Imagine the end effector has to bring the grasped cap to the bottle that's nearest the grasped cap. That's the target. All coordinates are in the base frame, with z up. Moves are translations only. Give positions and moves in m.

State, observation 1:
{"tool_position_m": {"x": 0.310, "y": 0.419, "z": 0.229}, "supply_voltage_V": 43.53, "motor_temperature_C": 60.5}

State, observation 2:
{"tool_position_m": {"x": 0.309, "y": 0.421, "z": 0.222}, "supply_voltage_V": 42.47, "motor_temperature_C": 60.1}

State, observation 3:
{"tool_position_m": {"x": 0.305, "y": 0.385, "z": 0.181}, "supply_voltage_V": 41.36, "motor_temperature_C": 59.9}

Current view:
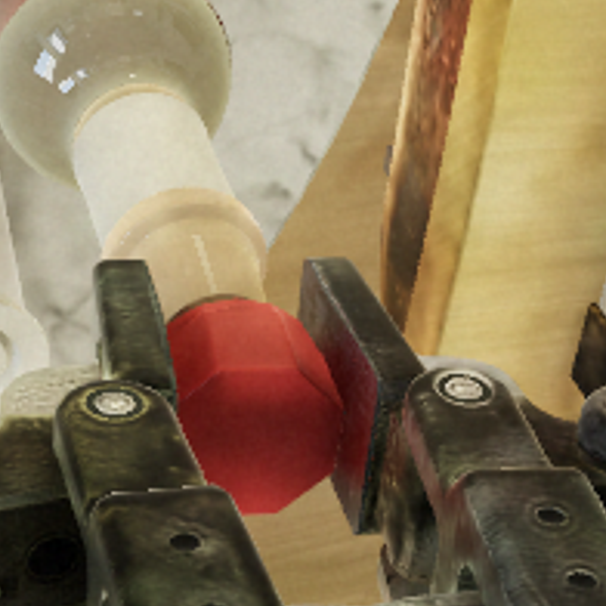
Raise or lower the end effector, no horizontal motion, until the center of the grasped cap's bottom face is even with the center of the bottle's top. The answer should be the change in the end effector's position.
{"x": 0.000, "y": 0.000, "z": -0.017}
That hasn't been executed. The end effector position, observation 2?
{"x": 0.309, "y": 0.421, "z": 0.222}
